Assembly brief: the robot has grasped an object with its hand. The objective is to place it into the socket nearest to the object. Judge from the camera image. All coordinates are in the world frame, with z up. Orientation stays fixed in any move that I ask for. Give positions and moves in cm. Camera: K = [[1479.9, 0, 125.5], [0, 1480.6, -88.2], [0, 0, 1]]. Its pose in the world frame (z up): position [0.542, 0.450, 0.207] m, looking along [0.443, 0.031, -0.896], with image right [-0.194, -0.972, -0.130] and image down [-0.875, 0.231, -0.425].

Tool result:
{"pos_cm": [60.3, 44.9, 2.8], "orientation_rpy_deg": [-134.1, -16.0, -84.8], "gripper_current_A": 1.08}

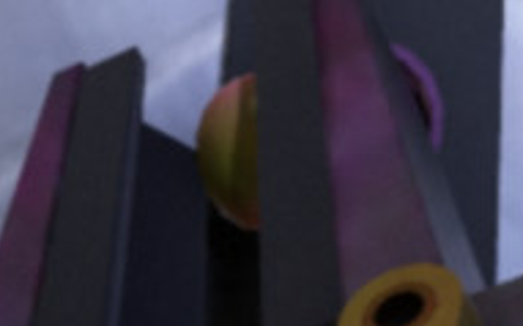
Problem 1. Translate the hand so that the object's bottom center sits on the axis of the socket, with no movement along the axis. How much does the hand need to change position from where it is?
[0.1, -1.3, 0.0]
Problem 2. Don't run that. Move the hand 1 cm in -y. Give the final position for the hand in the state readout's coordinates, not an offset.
[60.3, 43.9, 2.8]
